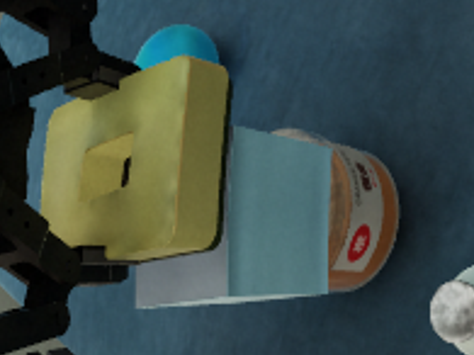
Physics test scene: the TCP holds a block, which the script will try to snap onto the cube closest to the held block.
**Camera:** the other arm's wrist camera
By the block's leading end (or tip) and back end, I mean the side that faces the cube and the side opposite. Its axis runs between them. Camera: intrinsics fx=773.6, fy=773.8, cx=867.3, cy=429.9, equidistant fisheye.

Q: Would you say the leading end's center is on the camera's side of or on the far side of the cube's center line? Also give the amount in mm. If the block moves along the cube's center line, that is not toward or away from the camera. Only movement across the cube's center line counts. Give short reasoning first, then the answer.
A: Leading end at x=149, y=179, cube at x=178, y=220
Gap along the axis ≈ 17.0 mm
Pushed straight on, it lands at x=177, y=183
Its miss has a component of 6.3 px away from the camera
Scale that way ≈ 1.28 px/mm
Offset = 6.3 / 1.28 = 4.9 mm
Answer: Far side, 4.9 mm

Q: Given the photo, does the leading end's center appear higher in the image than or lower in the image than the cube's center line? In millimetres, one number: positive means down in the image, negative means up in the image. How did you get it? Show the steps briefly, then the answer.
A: Leading end at x=149, y=179, cube at x=178, y=220
Gap along the axis ≈ 17.0 mm
Pushed straight on, it lands at x=177, y=183
Its miss has a component of 37.2 px up in the image
Scale that way ≈ 2.39 px/mm
Offset = 37.2 / 2.39 = 15.6 mm
Answer: -15.6

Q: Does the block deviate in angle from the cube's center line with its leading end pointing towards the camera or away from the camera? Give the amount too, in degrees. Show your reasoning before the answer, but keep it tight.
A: If it were straight, the block would be seen about 54° from end-on
It's seen about 54° from end-on
Its back end leans 54 - 54 = 0°
Answer: 0°

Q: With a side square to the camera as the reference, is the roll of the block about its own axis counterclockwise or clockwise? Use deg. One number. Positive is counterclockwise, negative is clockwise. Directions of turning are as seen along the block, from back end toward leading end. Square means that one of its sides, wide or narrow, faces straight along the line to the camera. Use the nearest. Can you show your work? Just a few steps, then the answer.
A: Across its leading end, its midline runs from x=145, y=263 to x=157, y=99
Square to the camera, that would run from x=136, y=262 to x=166, y=97
So it's rolled about 12° counterclockwise
Answer: 12
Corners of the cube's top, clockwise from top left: x=139, y=152, x=234, y=123, x=227, y=297, x=134, y=309
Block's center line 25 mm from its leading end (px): x=104, y=175
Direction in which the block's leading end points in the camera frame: [0.01, -0.16, 0.99]
